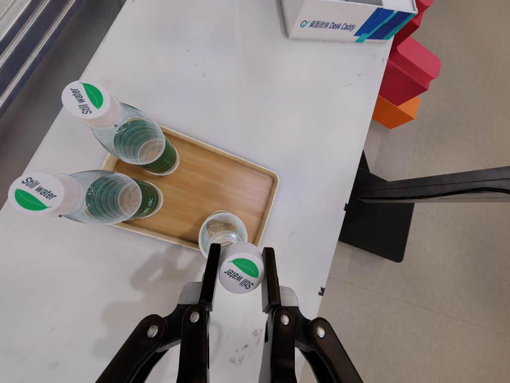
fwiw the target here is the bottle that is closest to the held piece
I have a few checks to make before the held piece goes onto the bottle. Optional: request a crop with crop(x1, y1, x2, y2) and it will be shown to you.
crop(180, 220, 280, 320)
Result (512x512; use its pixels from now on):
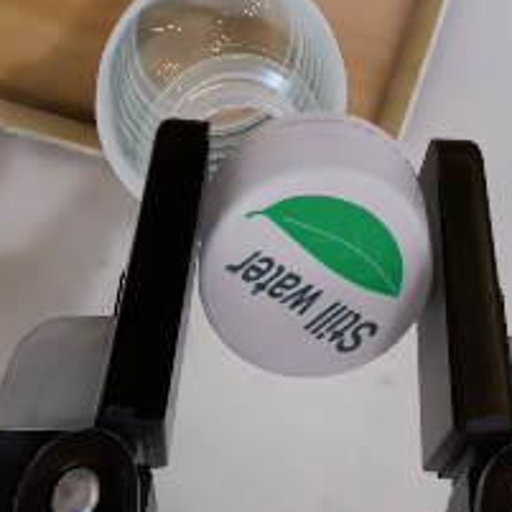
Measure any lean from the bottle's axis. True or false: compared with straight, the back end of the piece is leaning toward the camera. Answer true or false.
false
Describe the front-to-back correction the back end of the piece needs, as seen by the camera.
Leaning toward the camera
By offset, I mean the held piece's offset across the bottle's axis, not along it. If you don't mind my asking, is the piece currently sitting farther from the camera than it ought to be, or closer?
farther
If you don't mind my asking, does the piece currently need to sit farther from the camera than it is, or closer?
closer
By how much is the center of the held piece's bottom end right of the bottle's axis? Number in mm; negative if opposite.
9.7
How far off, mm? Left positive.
-9.7 mm
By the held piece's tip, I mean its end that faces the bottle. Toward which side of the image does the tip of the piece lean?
Right
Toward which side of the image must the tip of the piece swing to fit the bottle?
Left
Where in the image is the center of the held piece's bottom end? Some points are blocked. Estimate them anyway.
(314, 211)
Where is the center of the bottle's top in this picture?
(238, 173)
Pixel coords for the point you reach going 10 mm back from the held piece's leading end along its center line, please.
(316, 252)
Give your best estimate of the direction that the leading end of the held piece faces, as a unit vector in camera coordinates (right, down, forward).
[-0.11, -0.16, 0.98]
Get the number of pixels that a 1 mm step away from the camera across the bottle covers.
5.9
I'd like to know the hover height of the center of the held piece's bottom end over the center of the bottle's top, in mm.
18.8
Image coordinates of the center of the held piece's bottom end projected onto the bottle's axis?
(244, 210)
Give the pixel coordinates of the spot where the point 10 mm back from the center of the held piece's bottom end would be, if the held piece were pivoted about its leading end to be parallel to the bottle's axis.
(324, 235)
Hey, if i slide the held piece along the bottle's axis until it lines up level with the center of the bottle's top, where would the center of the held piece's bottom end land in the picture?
(299, 174)
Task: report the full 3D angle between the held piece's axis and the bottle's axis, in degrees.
15
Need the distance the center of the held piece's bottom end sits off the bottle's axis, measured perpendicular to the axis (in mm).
10.4
